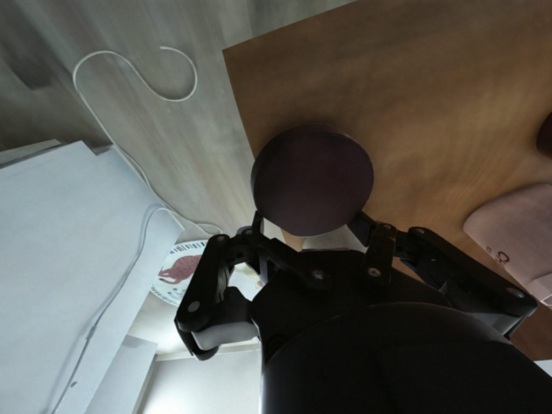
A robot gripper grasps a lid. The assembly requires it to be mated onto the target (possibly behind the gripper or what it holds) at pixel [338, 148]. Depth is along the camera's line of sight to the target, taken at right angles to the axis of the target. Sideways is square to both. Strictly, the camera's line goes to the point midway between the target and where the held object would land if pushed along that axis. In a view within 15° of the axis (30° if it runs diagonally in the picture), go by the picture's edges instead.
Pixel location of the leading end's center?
(305, 186)
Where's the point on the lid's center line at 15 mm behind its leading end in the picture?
(309, 196)
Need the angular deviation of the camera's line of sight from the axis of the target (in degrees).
30°
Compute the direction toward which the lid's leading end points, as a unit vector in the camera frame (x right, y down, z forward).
[-0.05, -0.67, 0.74]
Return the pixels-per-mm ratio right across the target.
1.3
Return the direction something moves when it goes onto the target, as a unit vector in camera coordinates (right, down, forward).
[-0.05, -0.64, 0.77]
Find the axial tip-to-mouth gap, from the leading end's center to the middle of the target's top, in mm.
14.6 mm
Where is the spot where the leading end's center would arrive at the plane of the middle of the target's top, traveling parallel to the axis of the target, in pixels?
(302, 177)
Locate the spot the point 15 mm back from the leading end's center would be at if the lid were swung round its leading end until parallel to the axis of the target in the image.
(309, 196)
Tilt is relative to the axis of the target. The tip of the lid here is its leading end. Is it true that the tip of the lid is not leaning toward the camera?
No
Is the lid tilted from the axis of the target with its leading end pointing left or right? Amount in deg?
Right, 1°
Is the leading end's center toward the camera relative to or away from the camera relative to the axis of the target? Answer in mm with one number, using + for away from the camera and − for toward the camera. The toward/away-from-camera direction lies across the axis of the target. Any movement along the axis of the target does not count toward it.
5.3
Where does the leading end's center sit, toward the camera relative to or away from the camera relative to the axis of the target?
Away
